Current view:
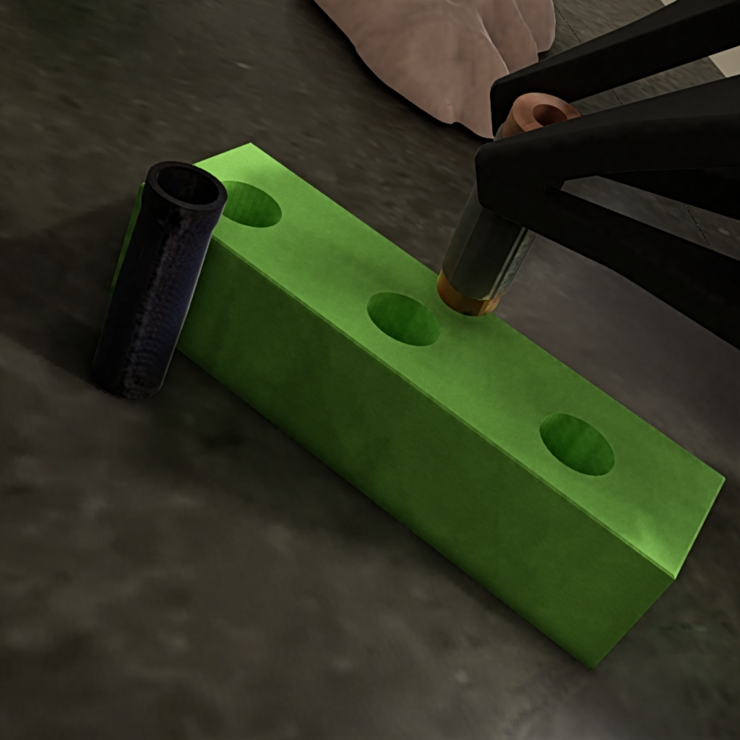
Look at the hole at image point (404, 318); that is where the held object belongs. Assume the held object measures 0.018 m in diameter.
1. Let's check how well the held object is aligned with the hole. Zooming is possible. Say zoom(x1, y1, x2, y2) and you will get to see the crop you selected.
zoom(320, 80, 640, 400)
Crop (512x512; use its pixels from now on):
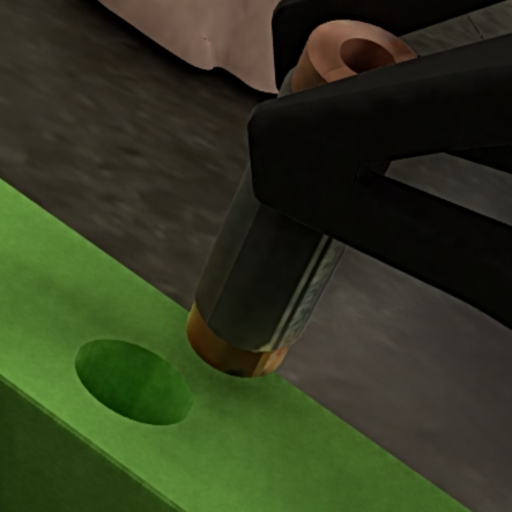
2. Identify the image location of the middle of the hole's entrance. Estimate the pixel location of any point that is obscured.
[134, 381]
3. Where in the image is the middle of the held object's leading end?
[234, 339]
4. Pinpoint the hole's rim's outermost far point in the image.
[151, 351]
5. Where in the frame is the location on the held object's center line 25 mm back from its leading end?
[286, 230]
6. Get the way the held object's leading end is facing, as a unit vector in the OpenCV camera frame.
[-0.23, 0.58, 0.78]
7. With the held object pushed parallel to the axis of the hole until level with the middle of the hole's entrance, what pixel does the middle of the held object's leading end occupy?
[219, 367]
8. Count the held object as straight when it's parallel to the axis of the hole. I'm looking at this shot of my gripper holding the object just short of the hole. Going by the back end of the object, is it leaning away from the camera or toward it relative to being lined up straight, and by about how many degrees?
Toward the camera, 15°
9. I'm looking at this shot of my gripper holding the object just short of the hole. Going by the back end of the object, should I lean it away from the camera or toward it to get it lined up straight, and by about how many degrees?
Away from the camera, 15°
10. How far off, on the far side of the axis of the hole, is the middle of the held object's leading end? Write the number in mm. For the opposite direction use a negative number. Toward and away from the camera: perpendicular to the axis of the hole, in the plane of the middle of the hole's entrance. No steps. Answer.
+15.3
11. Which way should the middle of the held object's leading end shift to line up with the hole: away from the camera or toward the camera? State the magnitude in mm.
15.3 mm toward
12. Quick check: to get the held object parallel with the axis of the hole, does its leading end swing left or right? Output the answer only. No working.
Left
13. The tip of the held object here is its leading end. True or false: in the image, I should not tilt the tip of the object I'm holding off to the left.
False
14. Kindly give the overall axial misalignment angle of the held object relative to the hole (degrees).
15
